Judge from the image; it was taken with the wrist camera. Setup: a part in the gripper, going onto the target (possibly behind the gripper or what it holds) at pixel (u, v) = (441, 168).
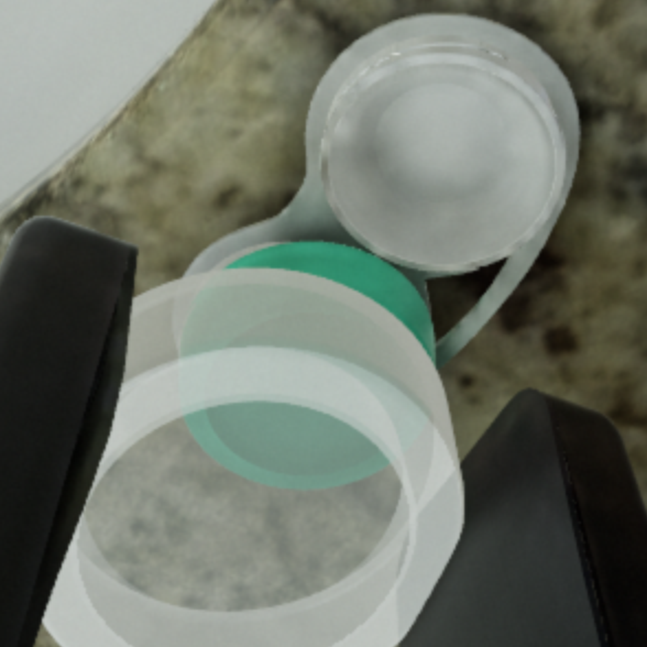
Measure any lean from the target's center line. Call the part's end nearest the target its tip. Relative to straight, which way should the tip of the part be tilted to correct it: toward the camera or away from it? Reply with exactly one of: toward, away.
toward
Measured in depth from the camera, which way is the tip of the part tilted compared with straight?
Away from the camera
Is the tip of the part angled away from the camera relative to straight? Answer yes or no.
yes
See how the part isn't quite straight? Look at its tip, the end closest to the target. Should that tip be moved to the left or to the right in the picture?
Right
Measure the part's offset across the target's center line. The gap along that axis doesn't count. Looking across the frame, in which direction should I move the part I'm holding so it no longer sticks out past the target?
To the right.
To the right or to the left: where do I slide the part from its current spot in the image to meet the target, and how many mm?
To the right, 14.9 mm
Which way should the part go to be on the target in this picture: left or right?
right
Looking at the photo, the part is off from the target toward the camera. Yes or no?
No
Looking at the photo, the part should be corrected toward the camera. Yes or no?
Yes
